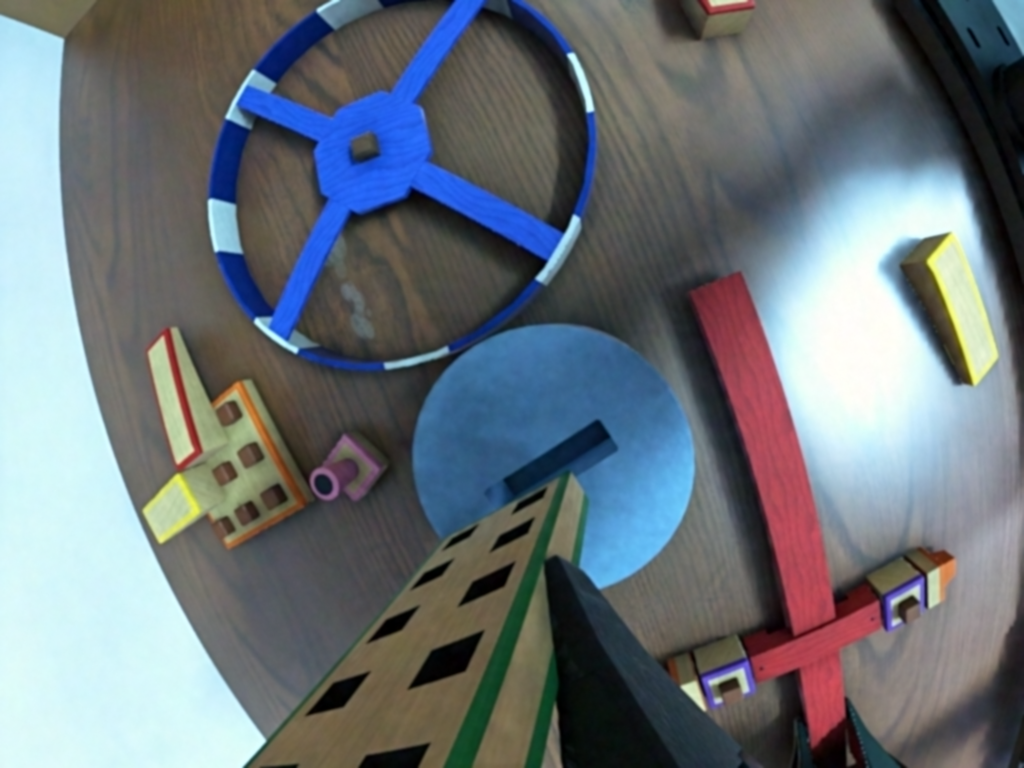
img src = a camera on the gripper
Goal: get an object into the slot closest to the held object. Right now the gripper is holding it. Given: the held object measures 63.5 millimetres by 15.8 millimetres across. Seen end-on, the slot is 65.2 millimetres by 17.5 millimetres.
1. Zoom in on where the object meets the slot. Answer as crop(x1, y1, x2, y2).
crop(160, 188, 740, 768)
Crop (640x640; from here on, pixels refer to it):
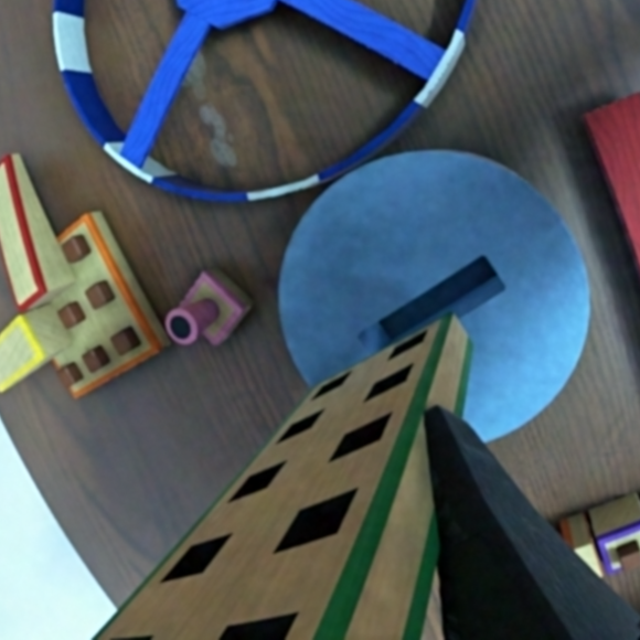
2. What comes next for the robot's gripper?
Roll the object 2.1° anticlockwise, as seen from its back end. Move the object 7 mm to the right and 15 mm nearer to the camera. Then slide it straight in.
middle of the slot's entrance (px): [429, 313]
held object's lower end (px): [390, 368]
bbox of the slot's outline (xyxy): [355, 253, 507, 366]
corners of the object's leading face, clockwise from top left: [311, 386], [452, 309], [475, 345], [333, 418]
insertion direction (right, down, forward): [0.17, -0.13, 0.98]
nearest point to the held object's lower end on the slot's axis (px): [421, 339]
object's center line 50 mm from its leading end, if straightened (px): [360, 435]
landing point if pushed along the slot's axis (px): [402, 338]
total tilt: 2.2°
